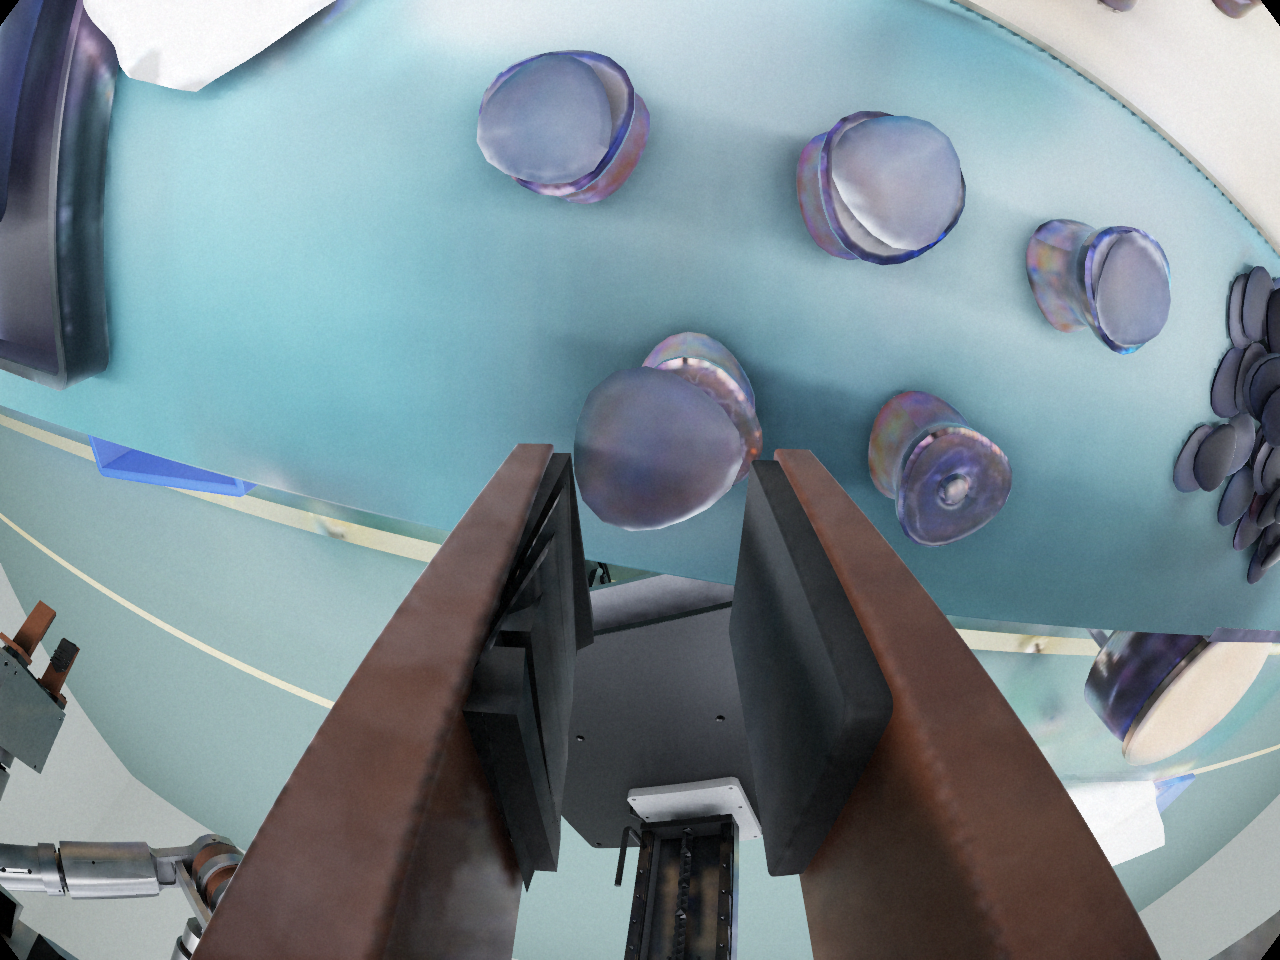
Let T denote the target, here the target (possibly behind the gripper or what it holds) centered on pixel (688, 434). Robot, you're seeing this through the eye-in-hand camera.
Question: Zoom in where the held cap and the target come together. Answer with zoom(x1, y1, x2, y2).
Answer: zoom(540, 210, 910, 580)
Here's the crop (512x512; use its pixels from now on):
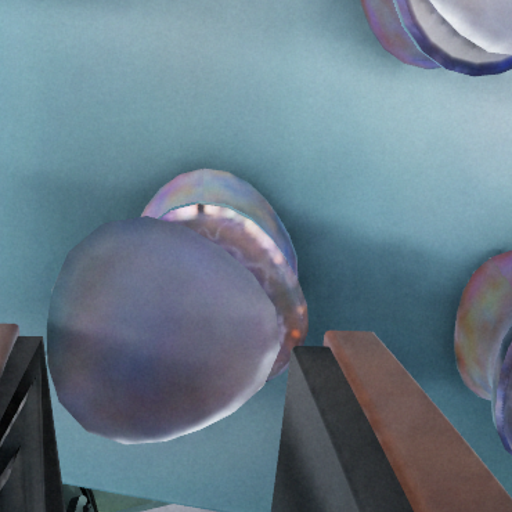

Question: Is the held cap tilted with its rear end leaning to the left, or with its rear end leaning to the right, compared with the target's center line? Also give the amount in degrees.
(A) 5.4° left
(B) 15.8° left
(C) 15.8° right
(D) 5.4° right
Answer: D

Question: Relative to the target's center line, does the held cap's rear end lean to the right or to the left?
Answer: right

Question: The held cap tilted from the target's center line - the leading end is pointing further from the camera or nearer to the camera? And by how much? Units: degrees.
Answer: further, 7.4°

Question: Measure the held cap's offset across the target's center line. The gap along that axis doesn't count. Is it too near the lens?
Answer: Yes

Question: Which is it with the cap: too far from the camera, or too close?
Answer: Too close to the camera, 4.9 mm.
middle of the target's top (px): [205, 311]
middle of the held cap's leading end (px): [156, 333]
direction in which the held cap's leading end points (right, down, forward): [0.00, -0.33, 0.94]
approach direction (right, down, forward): [0.11, -0.44, 0.89]
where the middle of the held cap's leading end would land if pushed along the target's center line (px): [172, 264]
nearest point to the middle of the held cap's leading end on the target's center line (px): [198, 392]
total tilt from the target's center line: 9.2°
